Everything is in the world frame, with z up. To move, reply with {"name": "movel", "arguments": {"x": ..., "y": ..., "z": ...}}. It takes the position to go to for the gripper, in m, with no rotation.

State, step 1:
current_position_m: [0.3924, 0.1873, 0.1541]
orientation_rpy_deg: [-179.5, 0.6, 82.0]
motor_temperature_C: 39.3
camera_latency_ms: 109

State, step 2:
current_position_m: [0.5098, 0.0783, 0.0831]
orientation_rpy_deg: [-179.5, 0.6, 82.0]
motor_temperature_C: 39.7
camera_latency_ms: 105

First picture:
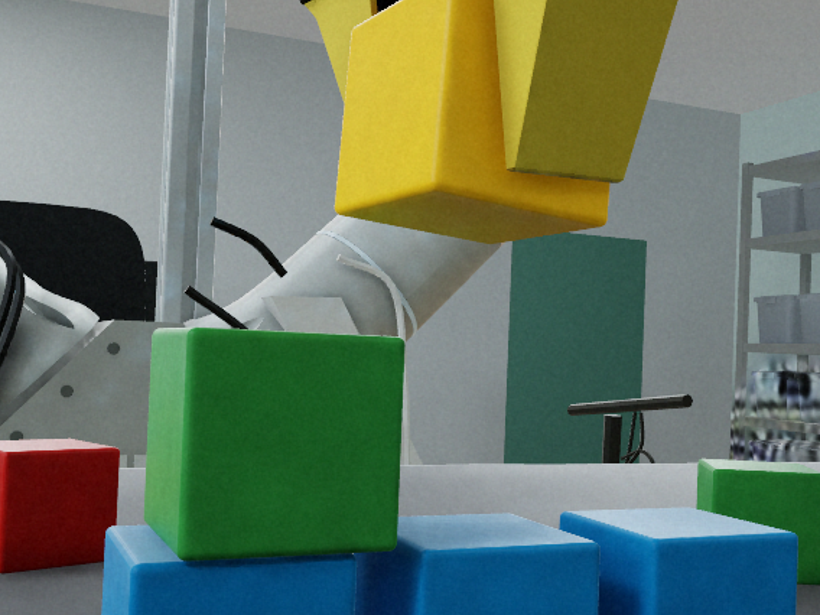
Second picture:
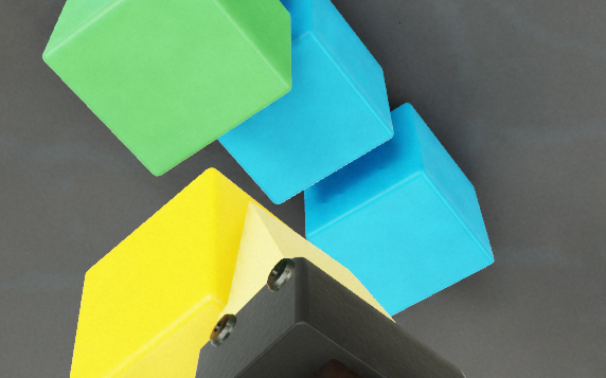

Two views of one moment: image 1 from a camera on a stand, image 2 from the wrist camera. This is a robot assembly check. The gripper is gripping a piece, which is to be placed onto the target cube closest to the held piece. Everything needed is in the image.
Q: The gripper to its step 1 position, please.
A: {"name": "movel", "arguments": {"x": 0.3924, "y": 0.1873, "z": 0.1541}}
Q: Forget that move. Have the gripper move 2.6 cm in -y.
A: {"name": "movel", "arguments": {"x": 0.5098, "y": 0.0523, "z": 0.0831}}
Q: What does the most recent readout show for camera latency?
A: 105 ms
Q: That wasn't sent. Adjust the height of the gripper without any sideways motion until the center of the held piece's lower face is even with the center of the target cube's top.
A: {"name": "movel", "arguments": {"x": 0.5098, "y": 0.0783, "z": 0.0354}}
